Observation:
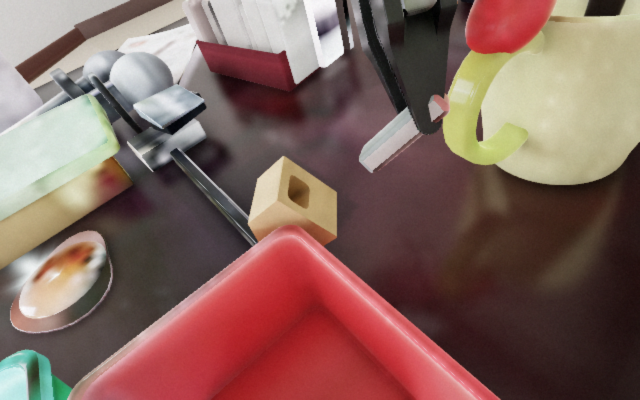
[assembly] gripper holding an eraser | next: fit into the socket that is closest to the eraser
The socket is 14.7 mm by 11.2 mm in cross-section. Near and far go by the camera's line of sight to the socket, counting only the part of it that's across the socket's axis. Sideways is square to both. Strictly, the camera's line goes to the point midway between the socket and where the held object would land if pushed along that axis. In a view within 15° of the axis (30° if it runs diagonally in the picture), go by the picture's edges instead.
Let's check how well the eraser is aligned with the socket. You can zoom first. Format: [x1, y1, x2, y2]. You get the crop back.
[240, 40, 530, 330]
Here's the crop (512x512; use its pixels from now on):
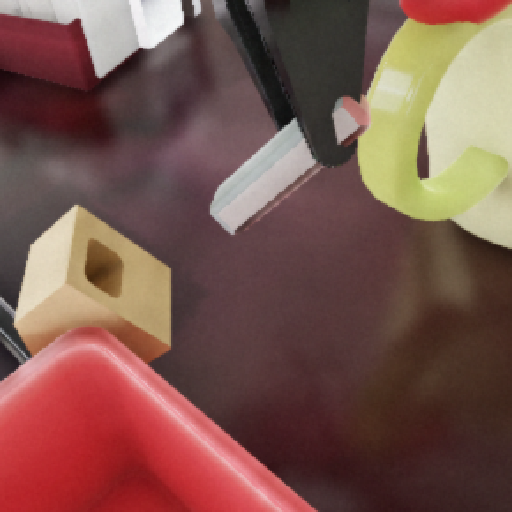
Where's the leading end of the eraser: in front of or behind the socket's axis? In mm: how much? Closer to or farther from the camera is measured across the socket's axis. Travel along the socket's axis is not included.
Behind, 5.5 mm
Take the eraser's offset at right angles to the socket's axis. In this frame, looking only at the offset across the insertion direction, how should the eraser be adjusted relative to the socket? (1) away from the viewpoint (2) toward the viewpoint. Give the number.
2
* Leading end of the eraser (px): [223, 215]
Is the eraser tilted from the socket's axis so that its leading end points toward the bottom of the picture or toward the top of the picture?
Down
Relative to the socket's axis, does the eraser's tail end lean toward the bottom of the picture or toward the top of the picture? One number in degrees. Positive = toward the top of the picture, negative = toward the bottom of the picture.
4
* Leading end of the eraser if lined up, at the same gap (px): [196, 196]
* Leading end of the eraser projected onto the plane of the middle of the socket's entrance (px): [131, 282]
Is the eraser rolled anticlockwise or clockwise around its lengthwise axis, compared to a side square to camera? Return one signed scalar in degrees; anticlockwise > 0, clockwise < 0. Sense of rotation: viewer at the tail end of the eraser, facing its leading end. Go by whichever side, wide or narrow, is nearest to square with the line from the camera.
13
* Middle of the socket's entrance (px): [104, 267]
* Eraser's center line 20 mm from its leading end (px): [293, 154]
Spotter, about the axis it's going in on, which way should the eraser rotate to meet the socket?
Counterclockwise
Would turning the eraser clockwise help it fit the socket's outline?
No.
